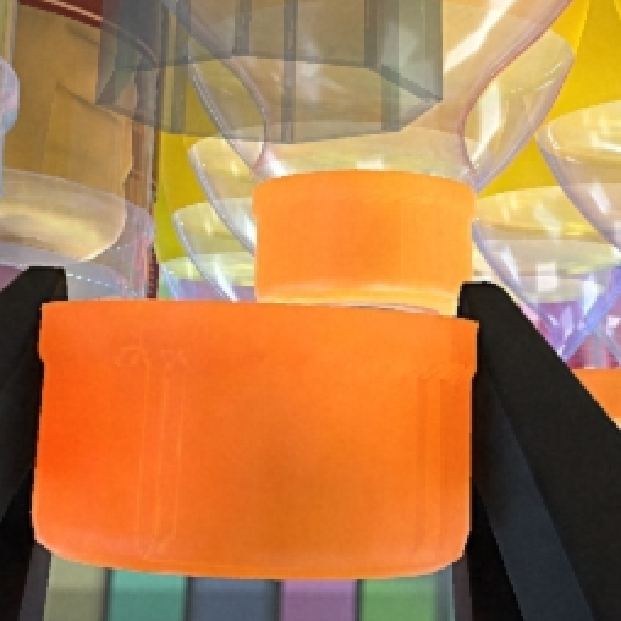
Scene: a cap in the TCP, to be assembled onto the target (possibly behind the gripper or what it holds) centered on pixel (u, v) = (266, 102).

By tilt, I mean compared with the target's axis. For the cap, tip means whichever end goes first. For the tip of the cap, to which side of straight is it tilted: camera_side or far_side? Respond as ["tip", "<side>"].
["tip", "camera_side"]
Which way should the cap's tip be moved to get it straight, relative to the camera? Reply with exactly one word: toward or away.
away
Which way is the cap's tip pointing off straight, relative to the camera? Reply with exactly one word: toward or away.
toward
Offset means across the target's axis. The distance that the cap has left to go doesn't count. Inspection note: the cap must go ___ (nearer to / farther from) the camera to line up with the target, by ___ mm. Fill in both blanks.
Nearer to, 2 mm
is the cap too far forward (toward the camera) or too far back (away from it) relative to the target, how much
too far back, 2 mm
